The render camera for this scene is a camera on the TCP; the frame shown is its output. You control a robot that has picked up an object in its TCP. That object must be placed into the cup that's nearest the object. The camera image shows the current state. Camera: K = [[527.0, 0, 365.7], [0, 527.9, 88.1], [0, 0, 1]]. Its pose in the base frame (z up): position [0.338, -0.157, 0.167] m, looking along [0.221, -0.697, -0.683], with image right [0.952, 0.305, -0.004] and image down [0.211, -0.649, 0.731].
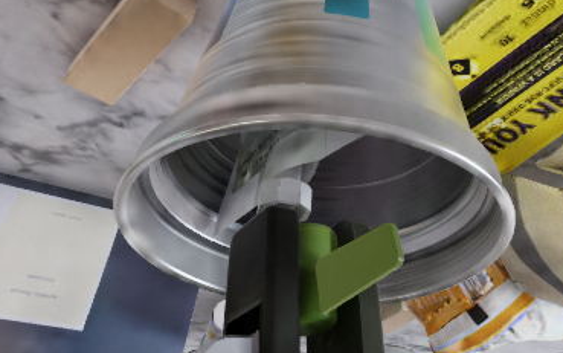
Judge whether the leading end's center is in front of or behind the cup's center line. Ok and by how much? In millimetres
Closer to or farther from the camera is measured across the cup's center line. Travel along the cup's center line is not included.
5.7 mm in front

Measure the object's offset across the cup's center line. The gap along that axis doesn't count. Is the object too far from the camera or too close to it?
Too close to the camera, by 5.7 mm.

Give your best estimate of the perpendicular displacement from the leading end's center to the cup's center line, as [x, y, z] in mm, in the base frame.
[5.8, -4.7, 0.0]

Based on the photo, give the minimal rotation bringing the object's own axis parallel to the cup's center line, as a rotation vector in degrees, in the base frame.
[0, -11, 0]

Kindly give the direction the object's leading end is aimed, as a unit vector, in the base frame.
[-0.18, 0.00, -0.98]

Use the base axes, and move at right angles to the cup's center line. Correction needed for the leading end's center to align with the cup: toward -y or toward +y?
-y

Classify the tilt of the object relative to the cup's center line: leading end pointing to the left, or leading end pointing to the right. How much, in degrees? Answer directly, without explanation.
10° left

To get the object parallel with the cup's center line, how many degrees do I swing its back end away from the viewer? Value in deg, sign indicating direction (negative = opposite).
-2
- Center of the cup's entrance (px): [318, 238]
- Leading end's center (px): [298, 234]
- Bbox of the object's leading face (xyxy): [262, 217, 333, 250]
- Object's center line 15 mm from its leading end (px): [304, 296]
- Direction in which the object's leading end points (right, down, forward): [-0.17, -0.76, 0.63]
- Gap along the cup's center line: 2.1 mm
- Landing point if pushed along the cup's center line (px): [299, 226]
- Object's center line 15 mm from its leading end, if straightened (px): [292, 296]
